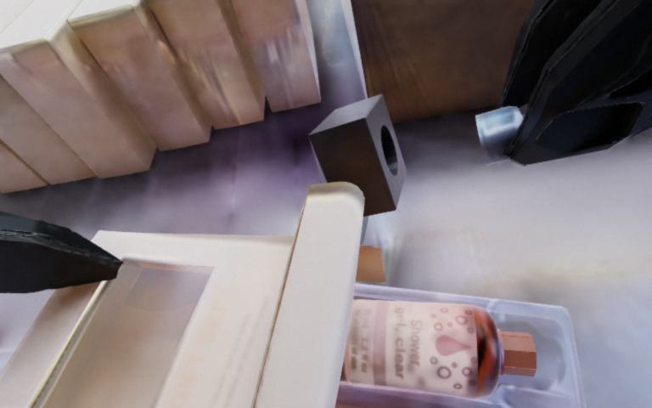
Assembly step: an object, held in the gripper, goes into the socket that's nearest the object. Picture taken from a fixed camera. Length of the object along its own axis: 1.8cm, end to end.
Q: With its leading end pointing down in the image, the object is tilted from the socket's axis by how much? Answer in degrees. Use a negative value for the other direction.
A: 0
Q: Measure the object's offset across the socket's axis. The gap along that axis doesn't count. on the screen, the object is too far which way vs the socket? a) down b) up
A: a
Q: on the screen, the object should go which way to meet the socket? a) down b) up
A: b
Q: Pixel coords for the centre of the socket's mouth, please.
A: (389, 150)
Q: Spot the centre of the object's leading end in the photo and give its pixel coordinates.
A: (480, 140)
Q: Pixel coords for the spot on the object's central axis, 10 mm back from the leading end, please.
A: (513, 131)
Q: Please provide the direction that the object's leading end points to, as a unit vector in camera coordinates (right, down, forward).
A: [-0.88, 0.20, 0.43]
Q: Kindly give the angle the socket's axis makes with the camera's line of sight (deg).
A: 77
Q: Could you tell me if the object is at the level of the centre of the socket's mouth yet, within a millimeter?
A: no
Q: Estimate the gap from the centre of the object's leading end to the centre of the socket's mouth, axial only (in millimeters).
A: 30
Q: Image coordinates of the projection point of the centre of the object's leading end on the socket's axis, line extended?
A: (477, 127)
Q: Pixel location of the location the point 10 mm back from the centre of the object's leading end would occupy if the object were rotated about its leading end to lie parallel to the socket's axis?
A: (513, 132)
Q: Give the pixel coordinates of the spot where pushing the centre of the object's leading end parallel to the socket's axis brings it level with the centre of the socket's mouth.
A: (393, 162)
